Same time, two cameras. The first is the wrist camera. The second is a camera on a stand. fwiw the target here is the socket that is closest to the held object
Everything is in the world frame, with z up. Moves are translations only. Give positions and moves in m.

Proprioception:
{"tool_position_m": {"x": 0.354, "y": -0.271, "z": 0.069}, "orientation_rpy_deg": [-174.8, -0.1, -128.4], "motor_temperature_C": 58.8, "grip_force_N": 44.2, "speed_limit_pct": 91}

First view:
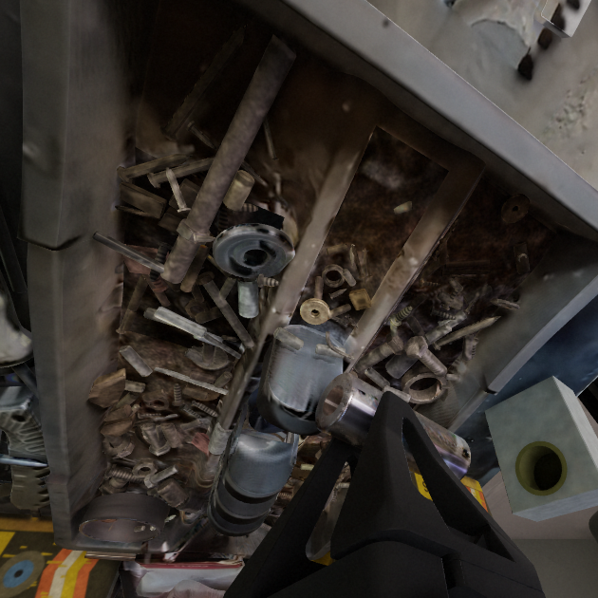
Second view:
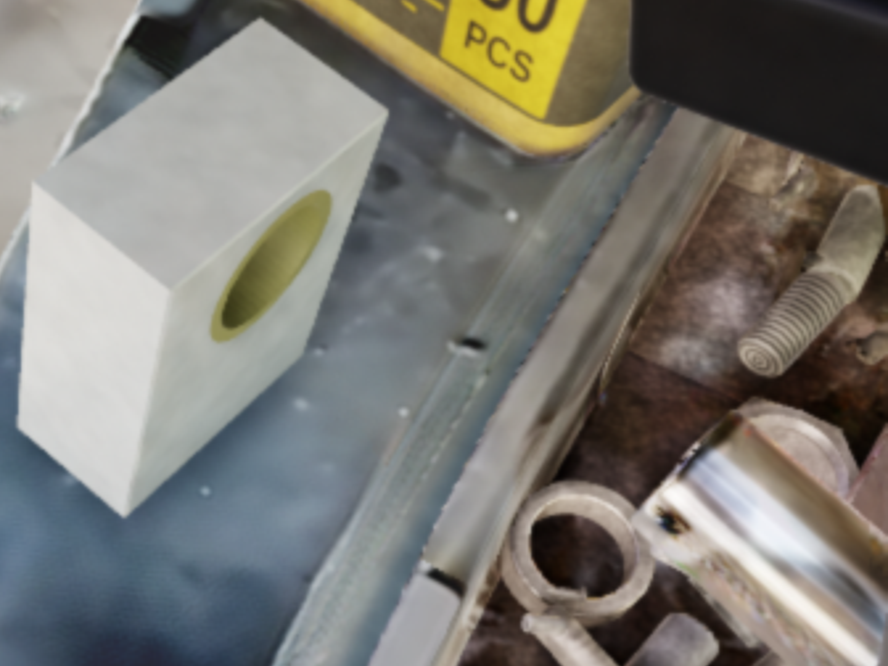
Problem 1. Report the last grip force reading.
44.2 N
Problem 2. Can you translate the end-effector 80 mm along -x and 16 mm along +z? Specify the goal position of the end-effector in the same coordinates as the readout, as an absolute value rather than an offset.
{"x": 0.274, "y": -0.271, "z": 0.085}
